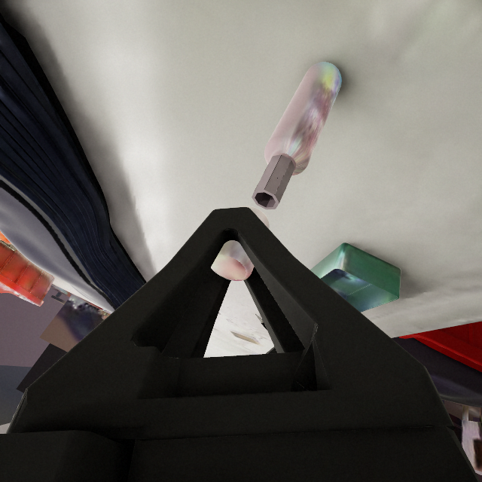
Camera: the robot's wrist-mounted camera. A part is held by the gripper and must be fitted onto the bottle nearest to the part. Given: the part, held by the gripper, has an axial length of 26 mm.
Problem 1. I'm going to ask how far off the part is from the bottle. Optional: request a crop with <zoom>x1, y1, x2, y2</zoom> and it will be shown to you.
<zoom>190, 150, 350, 310</zoom>
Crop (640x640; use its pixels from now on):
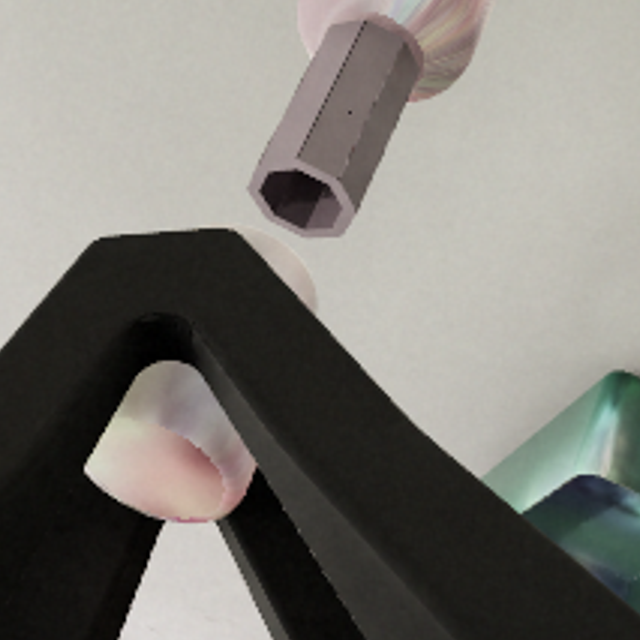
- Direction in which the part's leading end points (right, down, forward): [0.33, -0.69, 0.64]

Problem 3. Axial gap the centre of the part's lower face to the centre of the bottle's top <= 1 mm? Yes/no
No
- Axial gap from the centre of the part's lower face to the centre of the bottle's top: 12.6 mm
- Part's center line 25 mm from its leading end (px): [156, 462]
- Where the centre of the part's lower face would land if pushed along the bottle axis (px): [286, 194]

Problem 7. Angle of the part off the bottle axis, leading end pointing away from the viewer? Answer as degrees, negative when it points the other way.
12

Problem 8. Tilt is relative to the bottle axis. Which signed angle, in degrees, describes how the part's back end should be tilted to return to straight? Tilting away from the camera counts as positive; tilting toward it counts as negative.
+12°
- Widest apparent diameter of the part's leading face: 161 px
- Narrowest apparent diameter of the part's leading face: 113 px
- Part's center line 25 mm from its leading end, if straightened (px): [143, 484]
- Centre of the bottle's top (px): [300, 200]
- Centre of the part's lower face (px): [243, 281]
